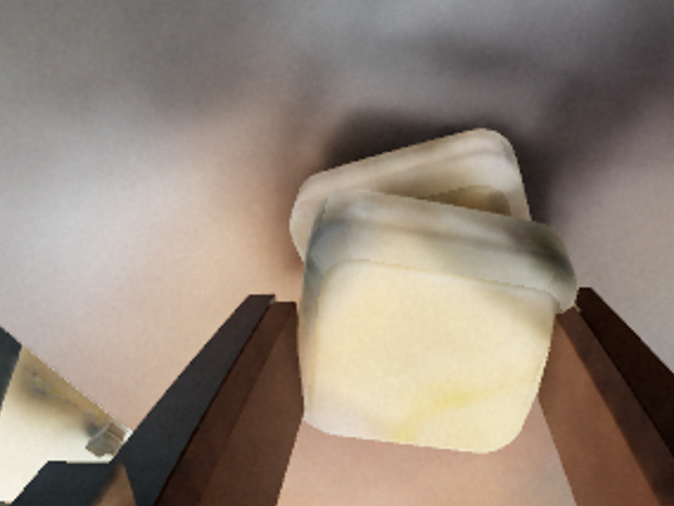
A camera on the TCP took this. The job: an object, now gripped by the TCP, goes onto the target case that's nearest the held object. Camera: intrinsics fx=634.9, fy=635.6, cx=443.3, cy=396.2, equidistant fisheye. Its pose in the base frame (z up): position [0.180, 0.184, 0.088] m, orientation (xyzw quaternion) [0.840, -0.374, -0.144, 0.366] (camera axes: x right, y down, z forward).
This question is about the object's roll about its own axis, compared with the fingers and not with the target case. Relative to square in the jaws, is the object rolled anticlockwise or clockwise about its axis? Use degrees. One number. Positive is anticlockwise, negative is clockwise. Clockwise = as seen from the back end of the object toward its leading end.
-12
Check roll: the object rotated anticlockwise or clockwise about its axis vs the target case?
clockwise
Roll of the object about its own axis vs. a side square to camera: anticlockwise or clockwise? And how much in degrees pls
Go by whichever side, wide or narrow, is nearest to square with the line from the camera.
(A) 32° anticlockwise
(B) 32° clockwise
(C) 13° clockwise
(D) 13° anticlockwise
C
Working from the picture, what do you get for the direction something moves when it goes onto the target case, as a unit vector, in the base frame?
[0.00, 0.00, -1.00]
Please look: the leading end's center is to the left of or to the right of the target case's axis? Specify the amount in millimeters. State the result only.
0 mm
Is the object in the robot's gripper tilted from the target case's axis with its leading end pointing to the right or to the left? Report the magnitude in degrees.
left, 1°
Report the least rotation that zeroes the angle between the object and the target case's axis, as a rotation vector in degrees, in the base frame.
[1, -2, 0]
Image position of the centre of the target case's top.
(425, 288)
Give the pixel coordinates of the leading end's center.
(424, 306)
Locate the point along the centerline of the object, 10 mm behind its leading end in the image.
(426, 352)
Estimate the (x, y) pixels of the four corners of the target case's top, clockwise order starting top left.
(289, 230), (506, 173), (543, 342), (363, 381)
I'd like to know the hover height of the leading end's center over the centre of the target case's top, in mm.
3 mm
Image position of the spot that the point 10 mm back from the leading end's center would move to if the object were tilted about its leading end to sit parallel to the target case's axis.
(425, 354)
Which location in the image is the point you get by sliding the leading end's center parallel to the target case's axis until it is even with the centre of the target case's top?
(424, 292)
